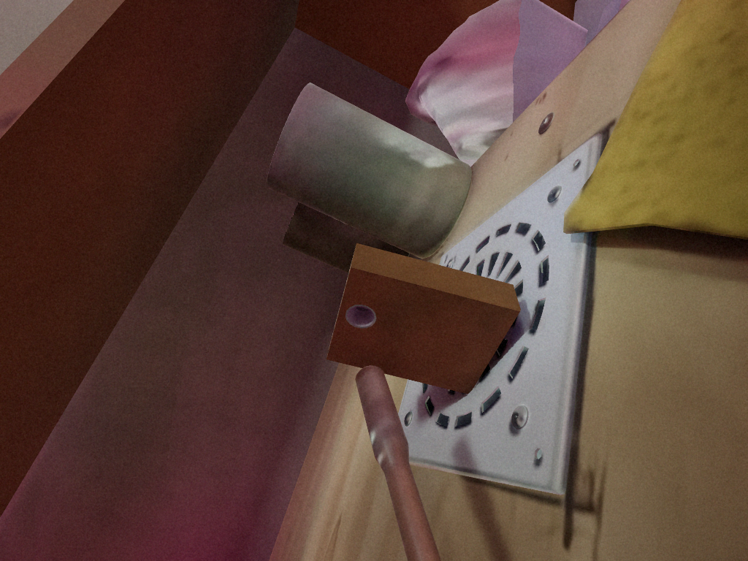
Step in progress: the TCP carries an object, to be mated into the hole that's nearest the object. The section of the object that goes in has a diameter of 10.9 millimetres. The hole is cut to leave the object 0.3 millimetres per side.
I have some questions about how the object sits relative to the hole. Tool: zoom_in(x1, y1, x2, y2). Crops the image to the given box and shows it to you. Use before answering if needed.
zoom_in(240, 250, 470, 480)
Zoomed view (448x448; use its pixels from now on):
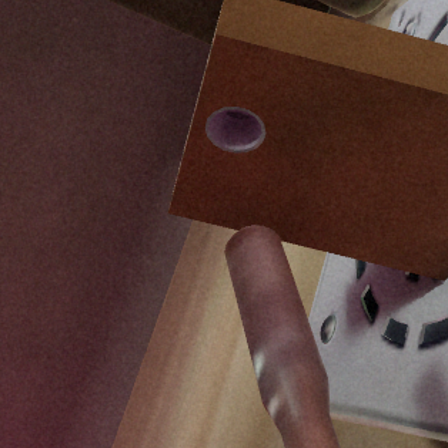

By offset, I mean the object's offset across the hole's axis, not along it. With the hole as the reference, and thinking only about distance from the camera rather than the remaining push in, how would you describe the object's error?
Further from the camera than the target

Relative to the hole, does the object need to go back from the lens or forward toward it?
Forward toward the lens, 2.9 mm.

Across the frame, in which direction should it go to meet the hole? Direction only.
left

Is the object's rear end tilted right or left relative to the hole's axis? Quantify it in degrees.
Right, 17°

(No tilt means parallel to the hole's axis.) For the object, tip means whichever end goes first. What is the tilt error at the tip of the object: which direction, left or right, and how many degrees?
Left, 17°

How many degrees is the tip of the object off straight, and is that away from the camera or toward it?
7°, away from the camera

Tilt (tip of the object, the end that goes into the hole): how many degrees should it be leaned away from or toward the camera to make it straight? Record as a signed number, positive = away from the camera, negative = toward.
-7°
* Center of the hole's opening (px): (235, 130)
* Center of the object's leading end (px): (251, 244)
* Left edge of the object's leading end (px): (223, 245)
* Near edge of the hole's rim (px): (238, 109)
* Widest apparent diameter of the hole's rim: 54 px
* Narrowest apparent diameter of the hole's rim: 40 px
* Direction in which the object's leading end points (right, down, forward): [-0.21, -0.50, 0.84]
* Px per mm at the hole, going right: 4.6
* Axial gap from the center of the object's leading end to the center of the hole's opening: 28.9 mm
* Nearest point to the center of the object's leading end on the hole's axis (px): (217, 228)
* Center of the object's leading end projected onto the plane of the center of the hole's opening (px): (265, 145)
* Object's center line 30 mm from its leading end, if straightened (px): (232, 385)
